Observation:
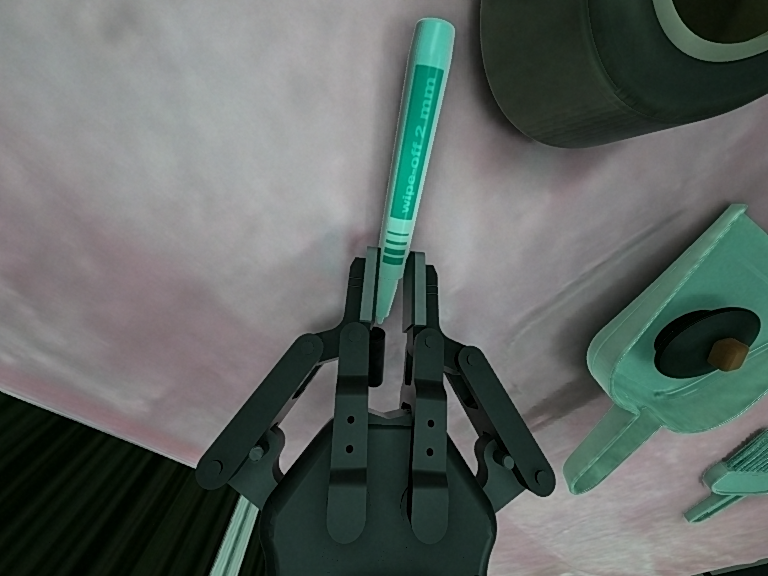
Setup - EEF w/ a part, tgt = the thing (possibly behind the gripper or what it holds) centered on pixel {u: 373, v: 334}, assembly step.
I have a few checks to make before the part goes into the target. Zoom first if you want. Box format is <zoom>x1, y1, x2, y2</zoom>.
<zoom>320, 270, 420, 370</zoom>
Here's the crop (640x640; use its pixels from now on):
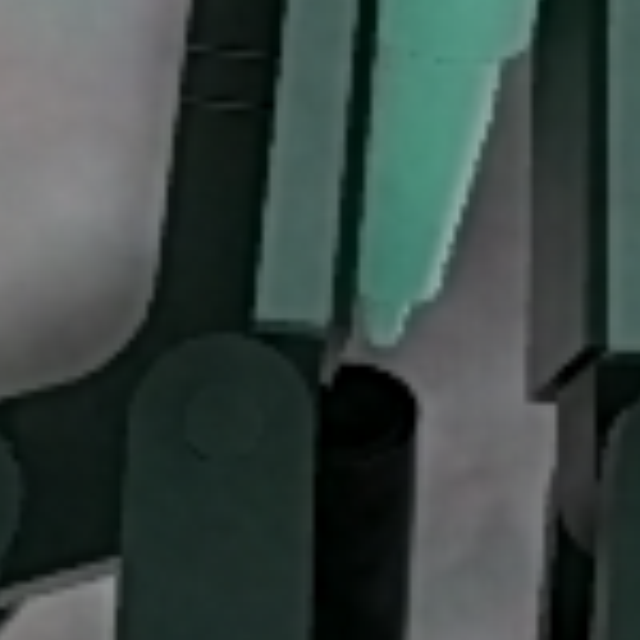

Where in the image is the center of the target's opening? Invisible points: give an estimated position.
(339, 409)

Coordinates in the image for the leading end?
(380, 340)

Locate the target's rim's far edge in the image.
(339, 371)

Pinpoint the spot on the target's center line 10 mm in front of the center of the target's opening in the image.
(337, 328)

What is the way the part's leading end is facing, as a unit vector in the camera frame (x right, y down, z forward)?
[-0.16, 0.85, 0.51]

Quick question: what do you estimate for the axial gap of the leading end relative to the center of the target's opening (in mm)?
6.6 mm

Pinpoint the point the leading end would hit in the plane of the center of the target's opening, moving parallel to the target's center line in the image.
(381, 393)

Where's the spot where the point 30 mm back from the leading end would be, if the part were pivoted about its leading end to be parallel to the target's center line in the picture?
(379, 74)

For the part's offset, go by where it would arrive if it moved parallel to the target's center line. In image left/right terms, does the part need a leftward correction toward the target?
Yes

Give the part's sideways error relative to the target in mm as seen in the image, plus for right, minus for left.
+4.2 mm

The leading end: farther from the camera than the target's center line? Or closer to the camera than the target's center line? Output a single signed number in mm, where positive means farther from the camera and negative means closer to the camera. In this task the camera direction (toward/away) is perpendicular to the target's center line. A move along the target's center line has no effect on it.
2.5

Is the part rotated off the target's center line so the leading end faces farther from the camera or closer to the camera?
farther

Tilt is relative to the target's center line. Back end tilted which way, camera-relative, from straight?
Toward the camera.

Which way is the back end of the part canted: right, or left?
It's canted right.

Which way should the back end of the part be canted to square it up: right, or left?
It should be canted left.
